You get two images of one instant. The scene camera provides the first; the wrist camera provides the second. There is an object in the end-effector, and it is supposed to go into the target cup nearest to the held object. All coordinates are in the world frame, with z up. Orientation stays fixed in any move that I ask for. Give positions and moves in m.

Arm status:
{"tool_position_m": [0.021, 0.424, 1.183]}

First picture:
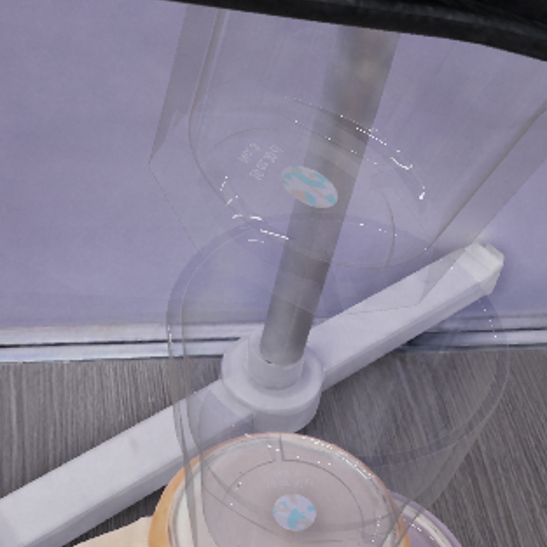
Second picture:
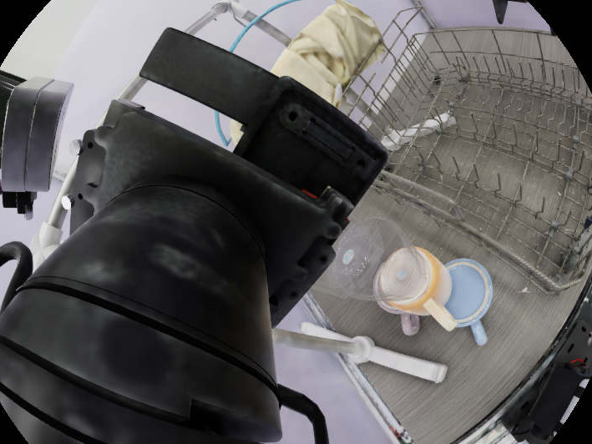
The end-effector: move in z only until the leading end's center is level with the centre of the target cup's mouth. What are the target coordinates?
[0.021, 0.424, 1.150]
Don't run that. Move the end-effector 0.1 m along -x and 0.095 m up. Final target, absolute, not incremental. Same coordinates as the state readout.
[-0.079, 0.424, 1.278]
